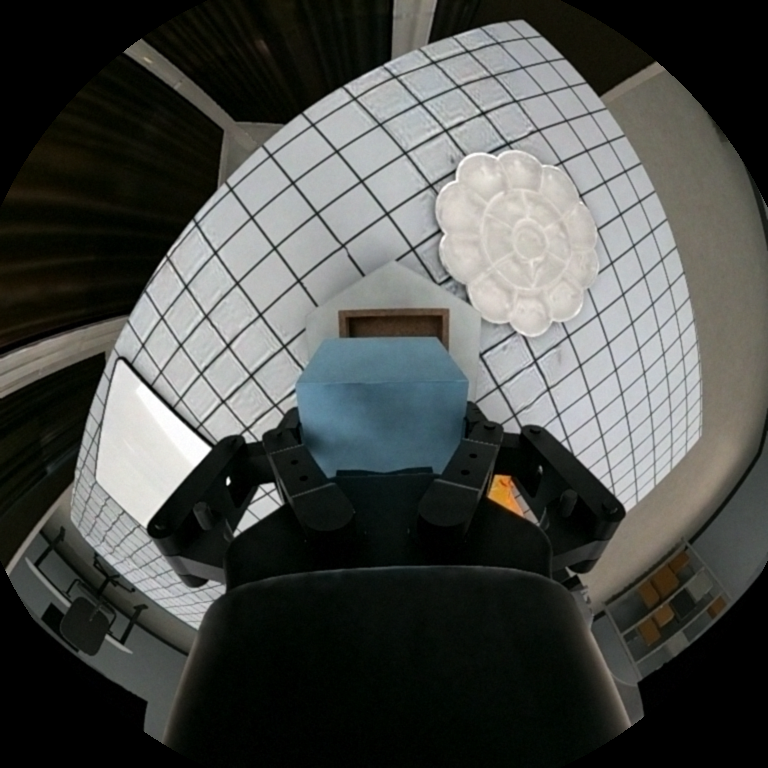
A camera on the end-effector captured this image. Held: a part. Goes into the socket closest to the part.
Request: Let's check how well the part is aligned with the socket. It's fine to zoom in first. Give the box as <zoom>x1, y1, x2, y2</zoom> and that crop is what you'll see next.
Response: <zoom>270, 290, 510, 530</zoom>
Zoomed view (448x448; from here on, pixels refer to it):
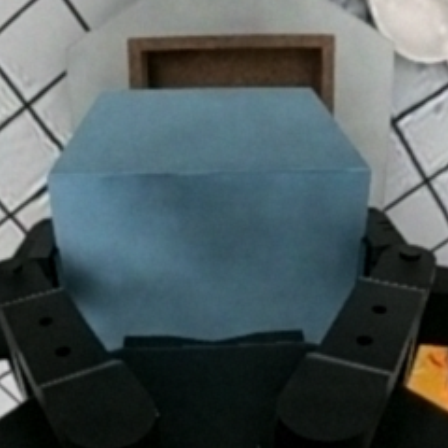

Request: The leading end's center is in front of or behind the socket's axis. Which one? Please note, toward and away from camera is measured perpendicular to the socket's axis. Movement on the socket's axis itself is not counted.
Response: behind

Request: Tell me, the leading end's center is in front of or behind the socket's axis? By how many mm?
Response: 7 mm behind

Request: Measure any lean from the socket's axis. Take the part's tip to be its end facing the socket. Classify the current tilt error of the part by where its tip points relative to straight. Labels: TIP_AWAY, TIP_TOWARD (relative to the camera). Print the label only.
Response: TIP_TOWARD

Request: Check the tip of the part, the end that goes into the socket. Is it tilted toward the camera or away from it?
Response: Toward the camera

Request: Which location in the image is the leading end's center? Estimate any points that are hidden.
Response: [207, 184]

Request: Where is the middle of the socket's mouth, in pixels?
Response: [233, 135]

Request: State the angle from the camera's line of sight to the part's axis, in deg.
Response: 25

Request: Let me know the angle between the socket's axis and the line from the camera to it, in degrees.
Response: 16

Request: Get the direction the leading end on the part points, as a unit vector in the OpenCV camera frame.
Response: [-0.03, -0.40, 0.91]

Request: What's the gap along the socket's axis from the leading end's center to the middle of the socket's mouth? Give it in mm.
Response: Hard to tell from this far: roughly 18 to 41 mm. A closer look would help.

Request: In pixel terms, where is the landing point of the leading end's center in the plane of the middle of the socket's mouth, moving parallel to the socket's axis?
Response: [207, 153]

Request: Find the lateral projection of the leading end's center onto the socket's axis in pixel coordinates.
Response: [238, 163]
